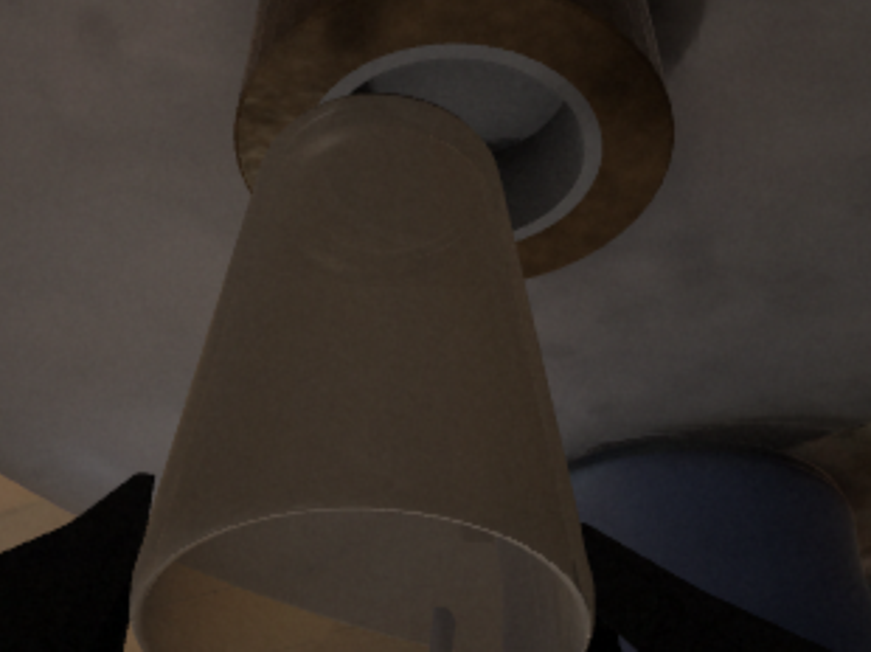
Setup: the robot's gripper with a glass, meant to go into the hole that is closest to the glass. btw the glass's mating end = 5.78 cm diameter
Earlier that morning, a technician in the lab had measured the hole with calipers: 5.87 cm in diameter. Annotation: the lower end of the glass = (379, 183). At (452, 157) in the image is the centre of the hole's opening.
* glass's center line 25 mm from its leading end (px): (376, 263)
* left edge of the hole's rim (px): (321, 154)
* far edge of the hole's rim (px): (447, 241)
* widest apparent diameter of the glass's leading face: 233 px
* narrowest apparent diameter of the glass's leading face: 177 px
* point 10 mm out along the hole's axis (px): (452, 190)
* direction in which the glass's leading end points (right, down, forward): [0.00, -0.60, 0.80]
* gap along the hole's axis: 4.7 mm
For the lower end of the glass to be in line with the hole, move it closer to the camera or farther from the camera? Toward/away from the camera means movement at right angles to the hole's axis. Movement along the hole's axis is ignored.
closer
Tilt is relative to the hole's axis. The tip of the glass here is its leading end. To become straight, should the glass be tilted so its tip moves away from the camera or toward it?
It should be tilted so its tip moves toward the camera.
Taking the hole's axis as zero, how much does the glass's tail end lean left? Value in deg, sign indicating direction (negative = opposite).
-1.0
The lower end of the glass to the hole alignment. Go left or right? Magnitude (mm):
16.2 mm right
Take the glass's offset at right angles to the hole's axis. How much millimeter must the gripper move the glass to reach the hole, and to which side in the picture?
16.2 mm to the right
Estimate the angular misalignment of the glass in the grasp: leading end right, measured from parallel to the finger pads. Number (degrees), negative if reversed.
+1.0
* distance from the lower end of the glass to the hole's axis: 16.7 mm
